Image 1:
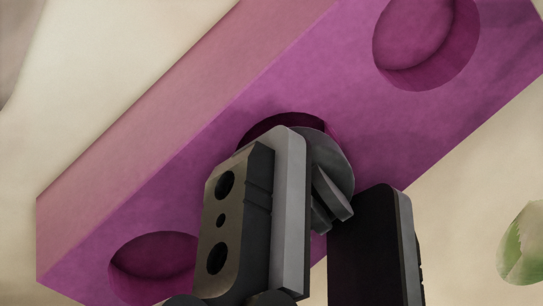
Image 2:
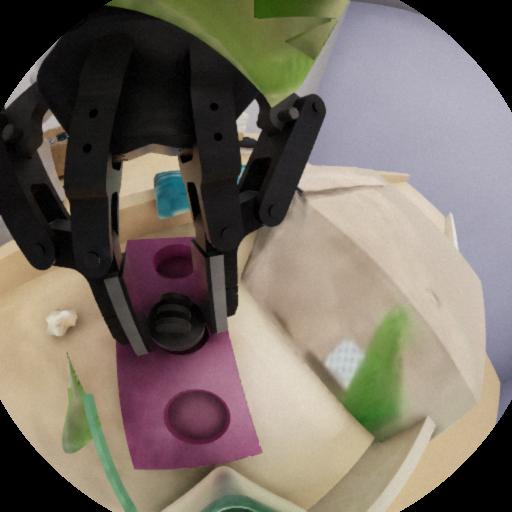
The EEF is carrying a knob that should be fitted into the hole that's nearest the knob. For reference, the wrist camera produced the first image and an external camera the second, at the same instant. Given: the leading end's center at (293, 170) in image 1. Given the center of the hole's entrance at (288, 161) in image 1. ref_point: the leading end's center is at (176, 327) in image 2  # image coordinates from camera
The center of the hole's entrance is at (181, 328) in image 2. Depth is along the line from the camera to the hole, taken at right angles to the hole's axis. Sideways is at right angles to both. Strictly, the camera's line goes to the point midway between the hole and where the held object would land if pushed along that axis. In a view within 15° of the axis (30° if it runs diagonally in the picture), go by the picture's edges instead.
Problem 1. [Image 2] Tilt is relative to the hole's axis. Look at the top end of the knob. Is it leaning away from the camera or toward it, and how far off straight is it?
Away from the camera, 3 degrees

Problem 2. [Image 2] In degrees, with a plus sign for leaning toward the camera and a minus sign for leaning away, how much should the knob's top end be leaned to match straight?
+3°

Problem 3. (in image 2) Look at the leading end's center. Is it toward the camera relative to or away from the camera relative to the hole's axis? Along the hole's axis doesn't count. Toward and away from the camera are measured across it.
away

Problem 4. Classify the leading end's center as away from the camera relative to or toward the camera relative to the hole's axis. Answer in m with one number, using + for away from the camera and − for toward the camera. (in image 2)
0.001

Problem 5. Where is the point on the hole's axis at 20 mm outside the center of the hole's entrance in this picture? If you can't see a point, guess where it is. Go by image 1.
(316, 210)

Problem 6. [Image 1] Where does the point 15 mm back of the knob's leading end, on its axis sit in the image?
(310, 209)

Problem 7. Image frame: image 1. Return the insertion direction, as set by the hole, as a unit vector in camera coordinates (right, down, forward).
[-0.29, -0.55, 0.79]

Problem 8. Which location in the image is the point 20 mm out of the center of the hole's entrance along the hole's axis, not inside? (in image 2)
(177, 313)

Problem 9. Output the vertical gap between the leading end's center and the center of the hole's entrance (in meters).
0.001 m

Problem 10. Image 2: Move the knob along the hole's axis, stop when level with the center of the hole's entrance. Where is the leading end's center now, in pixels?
(177, 328)

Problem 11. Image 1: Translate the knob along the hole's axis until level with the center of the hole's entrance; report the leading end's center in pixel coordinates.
(291, 167)
